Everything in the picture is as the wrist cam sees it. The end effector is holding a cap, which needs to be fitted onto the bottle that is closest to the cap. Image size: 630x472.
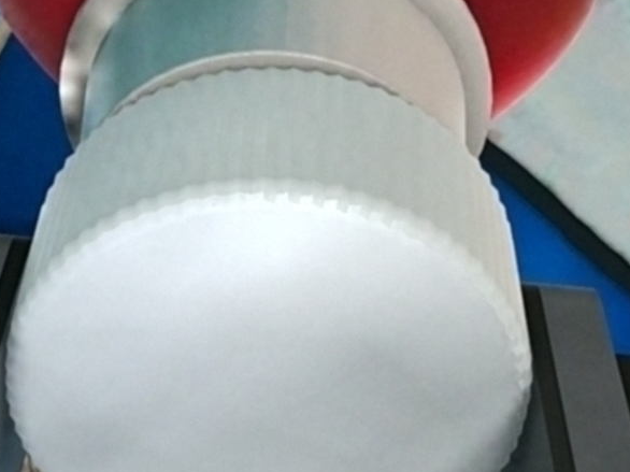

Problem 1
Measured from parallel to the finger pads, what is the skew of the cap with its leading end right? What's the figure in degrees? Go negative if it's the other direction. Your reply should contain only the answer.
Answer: 0

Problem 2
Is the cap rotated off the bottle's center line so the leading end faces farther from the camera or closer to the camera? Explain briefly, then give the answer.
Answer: If it were straight, the cap would be seen about 41° from end-on
It's seen about 39° from end-on
Its back end leans 41 - 39 = 2° closer to the camera, so its leading end points farther from the camera
Final answer: Farther

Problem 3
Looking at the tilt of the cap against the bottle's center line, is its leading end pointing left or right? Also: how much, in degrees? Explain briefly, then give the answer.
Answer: Leading end at (275, 270)
10 mm back along its center line: (271, 348)
If it were straight, that would be at (270, 351)
The difference has a component of 1.2 px right
At about 12.5 px/mm, that's 1.2 / 12.5 = 0.1 mm
Its back end leans asin(0.1 / 10) = 1° that way, so its leading end points left
Final answer: Left, 1°

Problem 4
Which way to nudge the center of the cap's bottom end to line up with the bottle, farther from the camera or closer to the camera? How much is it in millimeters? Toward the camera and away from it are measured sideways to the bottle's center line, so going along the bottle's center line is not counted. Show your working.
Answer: Leading end at (275, 270), bottle at (269, 217)
Gap along the axis ≈ 1.1 mm
Pushed straight on, it lands at (275, 262)
Its miss has a component of 44.5 px farther from the camera
Scale that way ≈ 9.07 px/mm
Offset = 44.5 / 9.07 = 4.9 mm
Final answer: Closer, 4.9 mm

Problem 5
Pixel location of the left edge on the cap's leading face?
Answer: (35, 256)

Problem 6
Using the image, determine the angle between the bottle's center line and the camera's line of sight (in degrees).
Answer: 38°
